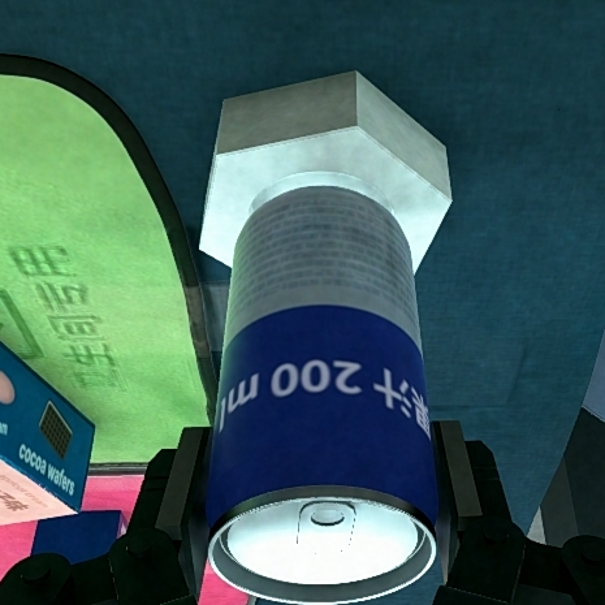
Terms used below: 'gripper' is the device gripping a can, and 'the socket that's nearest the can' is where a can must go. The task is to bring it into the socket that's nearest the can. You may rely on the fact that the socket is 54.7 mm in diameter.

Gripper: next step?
Tilt the can's rear end 6 deg away from the camera, pivoting on its leading end. Shift the can 29.1 mm away from the camera. Then push it straight in.
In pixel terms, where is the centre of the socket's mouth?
(322, 226)
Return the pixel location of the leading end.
(323, 243)
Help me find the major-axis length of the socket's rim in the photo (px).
150
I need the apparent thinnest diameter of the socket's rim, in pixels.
103
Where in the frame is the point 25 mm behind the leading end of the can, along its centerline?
(323, 301)
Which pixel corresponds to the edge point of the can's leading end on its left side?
(245, 242)
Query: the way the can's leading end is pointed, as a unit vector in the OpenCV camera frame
[-0.04, -0.73, 0.68]
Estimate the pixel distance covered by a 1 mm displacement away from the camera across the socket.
1.9
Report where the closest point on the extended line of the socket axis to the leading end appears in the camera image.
(321, 301)
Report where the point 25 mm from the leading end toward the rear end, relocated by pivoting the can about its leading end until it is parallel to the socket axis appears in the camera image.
(322, 307)
